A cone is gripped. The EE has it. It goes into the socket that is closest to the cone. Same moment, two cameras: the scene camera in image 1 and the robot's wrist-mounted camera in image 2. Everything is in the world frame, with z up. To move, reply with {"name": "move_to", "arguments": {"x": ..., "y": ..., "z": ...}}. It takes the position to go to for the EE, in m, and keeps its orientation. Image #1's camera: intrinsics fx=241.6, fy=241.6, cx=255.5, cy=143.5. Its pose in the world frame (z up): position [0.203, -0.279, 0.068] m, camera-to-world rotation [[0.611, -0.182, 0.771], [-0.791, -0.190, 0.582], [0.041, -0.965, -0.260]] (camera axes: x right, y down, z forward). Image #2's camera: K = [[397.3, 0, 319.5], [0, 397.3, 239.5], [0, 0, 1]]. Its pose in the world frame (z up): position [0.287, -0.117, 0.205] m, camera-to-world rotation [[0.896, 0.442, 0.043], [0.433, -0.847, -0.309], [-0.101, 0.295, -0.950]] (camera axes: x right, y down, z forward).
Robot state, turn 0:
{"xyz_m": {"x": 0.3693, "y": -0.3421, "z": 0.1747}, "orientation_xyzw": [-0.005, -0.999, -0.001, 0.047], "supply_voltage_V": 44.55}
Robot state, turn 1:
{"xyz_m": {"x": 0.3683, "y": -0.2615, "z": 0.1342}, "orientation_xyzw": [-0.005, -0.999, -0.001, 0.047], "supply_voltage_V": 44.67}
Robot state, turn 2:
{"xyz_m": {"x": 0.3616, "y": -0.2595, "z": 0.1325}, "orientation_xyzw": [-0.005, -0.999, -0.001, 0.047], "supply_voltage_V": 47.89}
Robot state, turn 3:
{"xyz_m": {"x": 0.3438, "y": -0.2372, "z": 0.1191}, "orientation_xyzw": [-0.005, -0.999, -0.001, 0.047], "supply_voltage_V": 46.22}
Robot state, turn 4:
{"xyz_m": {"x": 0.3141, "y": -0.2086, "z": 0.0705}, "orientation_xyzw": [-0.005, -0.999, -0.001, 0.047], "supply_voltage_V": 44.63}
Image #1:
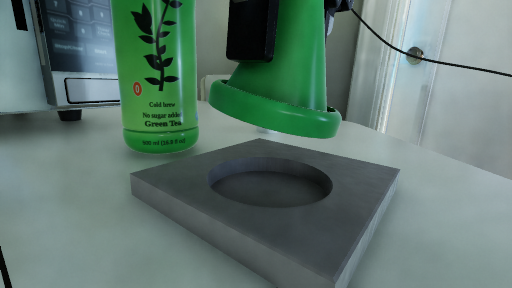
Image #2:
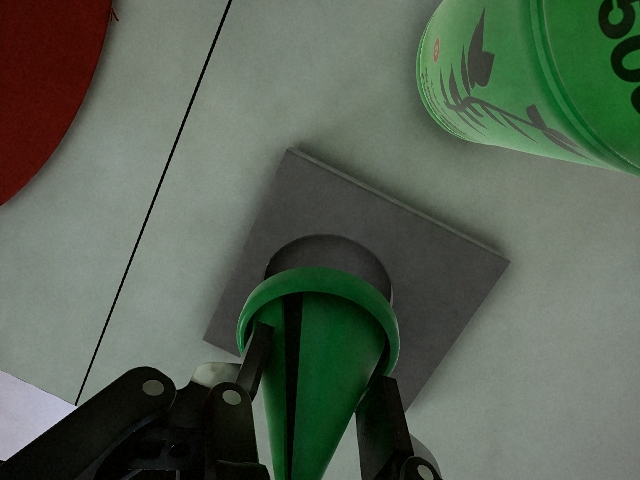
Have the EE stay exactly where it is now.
{"name": "move_to", "arguments": {"x": 0.3141, "y": -0.2086, "z": 0.0705}}

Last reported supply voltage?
44.63 V
